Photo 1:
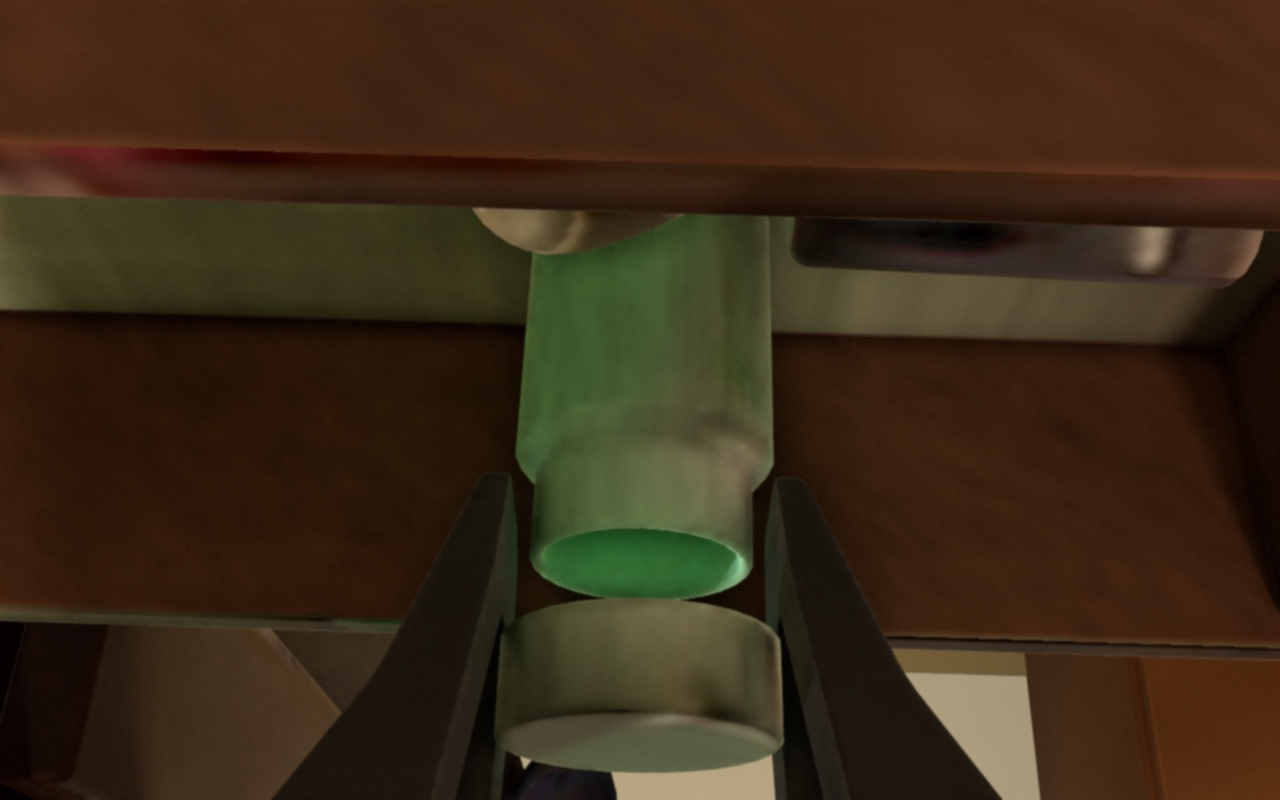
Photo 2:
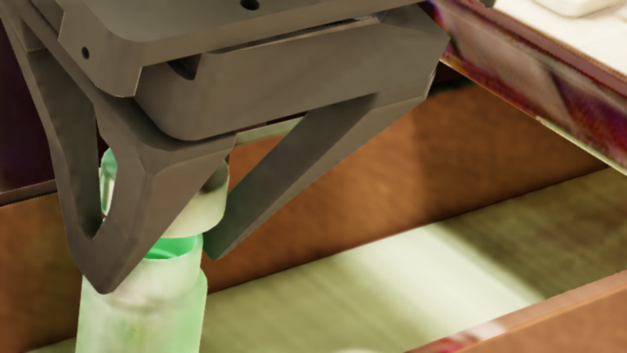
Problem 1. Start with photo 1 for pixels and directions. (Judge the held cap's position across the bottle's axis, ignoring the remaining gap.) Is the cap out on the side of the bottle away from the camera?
No

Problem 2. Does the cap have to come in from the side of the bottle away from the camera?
No
